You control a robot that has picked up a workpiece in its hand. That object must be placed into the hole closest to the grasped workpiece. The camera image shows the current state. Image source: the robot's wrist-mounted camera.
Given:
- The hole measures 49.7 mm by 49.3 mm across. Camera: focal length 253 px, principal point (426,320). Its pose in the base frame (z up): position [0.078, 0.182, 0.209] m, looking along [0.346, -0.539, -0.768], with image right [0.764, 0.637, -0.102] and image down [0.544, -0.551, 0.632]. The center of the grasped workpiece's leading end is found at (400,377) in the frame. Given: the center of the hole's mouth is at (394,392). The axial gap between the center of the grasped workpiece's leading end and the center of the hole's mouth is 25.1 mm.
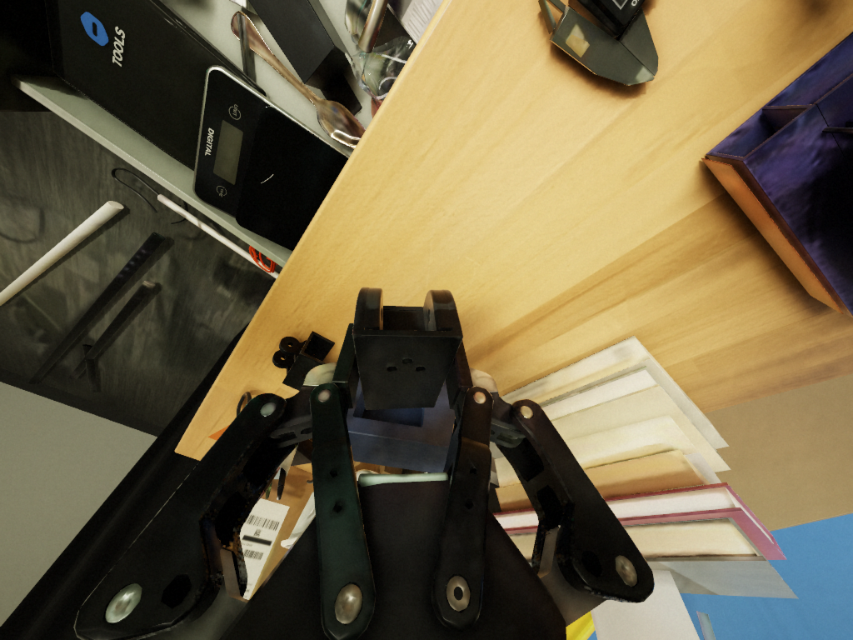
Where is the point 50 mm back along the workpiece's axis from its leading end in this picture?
(404,335)
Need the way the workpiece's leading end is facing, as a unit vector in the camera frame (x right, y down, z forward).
[-0.13, 0.64, 0.76]
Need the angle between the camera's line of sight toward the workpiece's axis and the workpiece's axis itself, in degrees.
27 degrees
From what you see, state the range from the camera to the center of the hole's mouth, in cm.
20.5 cm
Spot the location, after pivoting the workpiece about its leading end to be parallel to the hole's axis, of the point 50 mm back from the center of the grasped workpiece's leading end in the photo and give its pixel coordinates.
(404,323)
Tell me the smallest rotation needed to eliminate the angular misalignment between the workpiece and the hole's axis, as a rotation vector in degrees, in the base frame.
[-8, -5, 2]
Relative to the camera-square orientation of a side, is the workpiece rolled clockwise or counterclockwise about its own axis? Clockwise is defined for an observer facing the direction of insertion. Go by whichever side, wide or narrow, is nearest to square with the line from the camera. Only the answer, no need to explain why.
counterclockwise
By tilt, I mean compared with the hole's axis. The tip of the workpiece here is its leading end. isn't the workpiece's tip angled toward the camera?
no
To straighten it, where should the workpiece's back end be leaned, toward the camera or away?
It should be leaned away from the camera.
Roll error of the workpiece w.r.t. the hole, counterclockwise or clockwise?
counterclockwise
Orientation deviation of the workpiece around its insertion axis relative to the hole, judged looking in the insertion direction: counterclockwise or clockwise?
counterclockwise
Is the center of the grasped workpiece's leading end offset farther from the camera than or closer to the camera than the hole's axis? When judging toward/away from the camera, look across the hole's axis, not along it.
closer
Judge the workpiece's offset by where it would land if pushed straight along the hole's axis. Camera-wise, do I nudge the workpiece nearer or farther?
farther
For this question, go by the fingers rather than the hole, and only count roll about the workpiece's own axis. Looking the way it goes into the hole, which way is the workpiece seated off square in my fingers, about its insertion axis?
Counterclockwise
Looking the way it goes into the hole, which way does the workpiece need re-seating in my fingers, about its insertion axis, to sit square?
Clockwise
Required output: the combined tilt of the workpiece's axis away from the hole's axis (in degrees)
10 degrees
